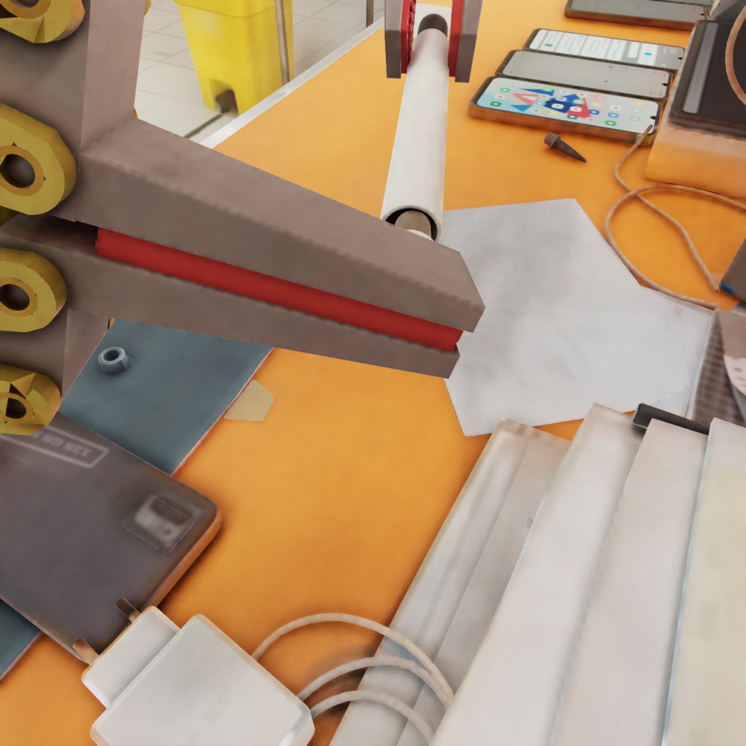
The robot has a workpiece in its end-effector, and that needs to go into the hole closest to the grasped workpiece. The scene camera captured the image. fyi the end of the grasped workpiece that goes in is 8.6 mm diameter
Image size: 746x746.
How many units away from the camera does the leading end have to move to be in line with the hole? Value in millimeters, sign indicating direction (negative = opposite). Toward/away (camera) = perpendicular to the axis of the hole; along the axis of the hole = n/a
3.3

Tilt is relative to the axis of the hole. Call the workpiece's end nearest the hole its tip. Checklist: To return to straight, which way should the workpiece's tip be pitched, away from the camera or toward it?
The tip should be pitched 16° toward the camera.

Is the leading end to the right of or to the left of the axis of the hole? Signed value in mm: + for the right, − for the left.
0.5

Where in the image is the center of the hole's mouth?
[409, 232]

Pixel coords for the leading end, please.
[412, 227]

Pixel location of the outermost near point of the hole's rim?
[412, 208]

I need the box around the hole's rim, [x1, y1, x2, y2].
[382, 208, 437, 254]

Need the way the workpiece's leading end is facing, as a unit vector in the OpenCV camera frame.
[0.10, -0.55, 0.83]

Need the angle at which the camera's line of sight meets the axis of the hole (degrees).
36

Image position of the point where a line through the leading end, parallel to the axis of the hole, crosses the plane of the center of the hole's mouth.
[413, 220]
